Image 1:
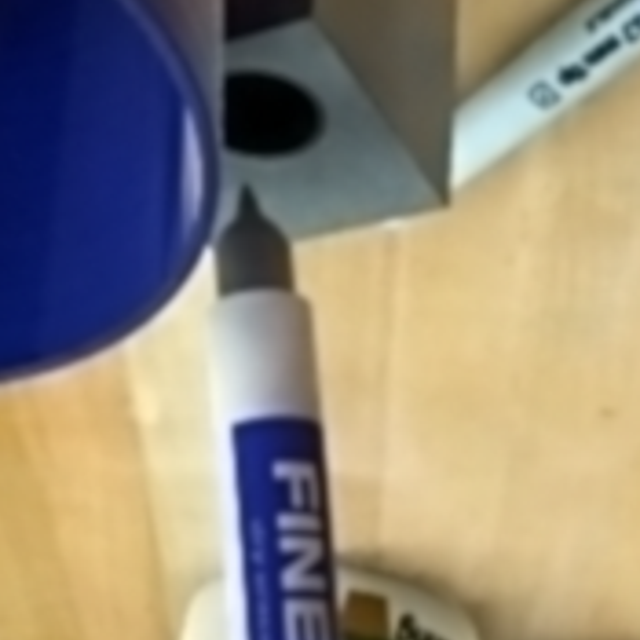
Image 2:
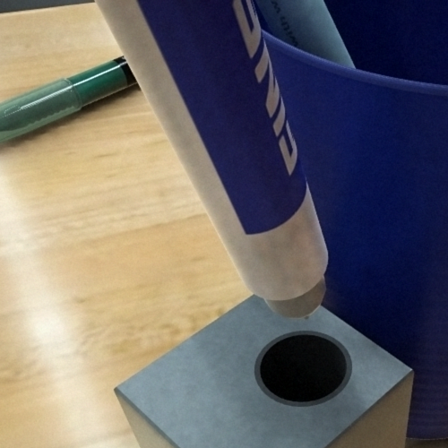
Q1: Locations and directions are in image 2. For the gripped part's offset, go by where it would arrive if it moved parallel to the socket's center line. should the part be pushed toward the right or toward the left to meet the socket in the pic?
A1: toward the left

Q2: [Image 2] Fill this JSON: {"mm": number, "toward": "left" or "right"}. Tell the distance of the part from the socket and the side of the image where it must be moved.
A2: {"mm": 1.0, "toward": "left"}

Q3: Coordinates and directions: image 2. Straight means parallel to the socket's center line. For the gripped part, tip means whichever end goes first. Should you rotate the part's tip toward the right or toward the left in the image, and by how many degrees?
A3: Toward the left, 9°

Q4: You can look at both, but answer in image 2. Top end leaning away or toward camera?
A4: toward

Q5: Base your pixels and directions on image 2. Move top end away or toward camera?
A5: away
